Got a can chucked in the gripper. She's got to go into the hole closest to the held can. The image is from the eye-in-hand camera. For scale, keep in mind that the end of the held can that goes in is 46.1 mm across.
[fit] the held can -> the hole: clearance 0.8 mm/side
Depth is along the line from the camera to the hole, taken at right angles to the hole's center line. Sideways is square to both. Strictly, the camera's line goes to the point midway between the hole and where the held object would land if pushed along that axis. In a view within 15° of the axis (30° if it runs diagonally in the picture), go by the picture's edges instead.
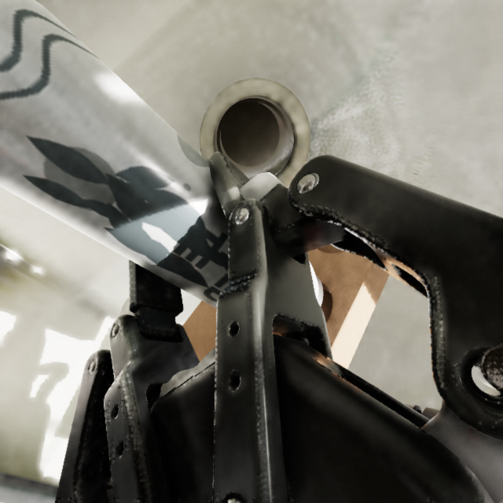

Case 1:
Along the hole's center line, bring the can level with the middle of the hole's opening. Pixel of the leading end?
(301,311)
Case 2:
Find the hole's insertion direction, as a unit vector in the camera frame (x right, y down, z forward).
[0.58, 0.66, 0.48]
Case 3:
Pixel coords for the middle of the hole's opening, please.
(296,308)
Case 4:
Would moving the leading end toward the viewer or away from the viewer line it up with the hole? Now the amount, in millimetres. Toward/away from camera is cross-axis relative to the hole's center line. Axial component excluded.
4.2 mm away
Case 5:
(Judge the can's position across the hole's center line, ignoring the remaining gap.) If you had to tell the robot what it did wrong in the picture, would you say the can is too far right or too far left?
I'd say it's too far right.
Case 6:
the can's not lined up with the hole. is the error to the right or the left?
to the right
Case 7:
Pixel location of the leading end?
(291,300)
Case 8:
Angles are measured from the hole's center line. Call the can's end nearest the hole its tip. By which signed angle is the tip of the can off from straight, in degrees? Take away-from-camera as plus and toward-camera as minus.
+2°
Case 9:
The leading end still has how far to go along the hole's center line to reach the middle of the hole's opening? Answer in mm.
12.1 mm
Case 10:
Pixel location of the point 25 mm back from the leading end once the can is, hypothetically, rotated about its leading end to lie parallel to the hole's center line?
(268,274)
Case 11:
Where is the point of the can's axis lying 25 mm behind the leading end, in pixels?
(264,280)
